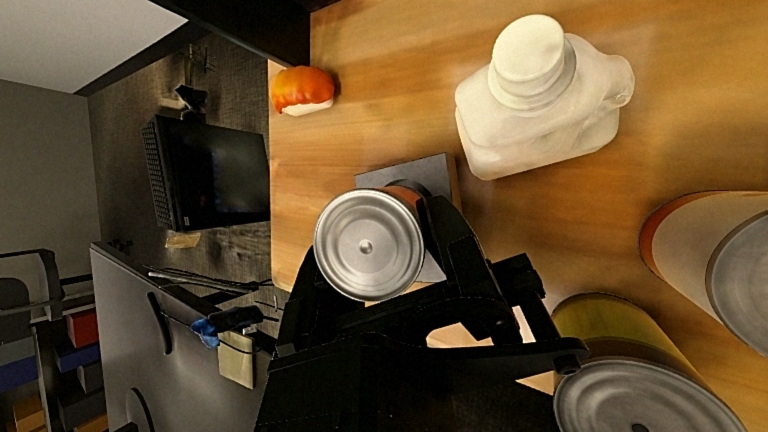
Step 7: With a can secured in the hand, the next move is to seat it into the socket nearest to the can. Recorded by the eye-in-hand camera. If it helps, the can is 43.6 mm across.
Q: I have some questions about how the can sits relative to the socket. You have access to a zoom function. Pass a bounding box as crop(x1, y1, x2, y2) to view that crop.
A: crop(270, 110, 510, 350)
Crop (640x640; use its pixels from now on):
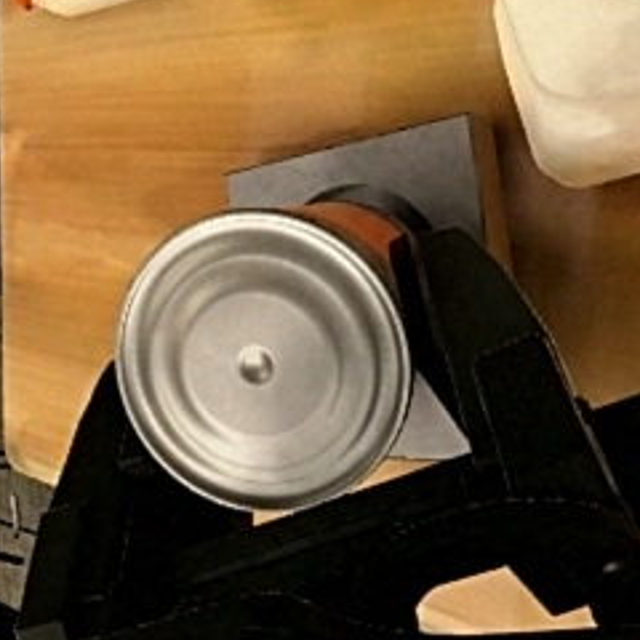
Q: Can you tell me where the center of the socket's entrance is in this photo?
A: (354, 284)
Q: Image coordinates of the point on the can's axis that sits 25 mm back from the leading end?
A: (314, 318)
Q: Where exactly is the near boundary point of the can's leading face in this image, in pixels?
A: (435, 275)
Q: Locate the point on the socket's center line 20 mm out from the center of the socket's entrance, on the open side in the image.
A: (310, 293)
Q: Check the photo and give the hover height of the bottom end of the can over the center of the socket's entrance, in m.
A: 0.0095
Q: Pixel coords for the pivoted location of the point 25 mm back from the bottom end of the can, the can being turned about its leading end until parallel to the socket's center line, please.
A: (277, 311)
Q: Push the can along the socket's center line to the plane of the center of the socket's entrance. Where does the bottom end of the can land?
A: (359, 293)
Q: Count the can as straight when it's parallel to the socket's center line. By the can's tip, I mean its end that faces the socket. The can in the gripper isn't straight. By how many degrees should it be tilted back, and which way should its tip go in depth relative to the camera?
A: 16°, tip toward the camera
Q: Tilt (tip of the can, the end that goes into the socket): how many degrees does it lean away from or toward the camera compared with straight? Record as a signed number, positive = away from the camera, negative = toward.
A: 16°
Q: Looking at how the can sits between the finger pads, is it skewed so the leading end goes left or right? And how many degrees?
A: 1° left
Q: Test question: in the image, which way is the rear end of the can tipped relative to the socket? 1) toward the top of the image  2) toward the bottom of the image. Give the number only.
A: 2
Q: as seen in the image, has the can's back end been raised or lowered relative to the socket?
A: it's been lowered.
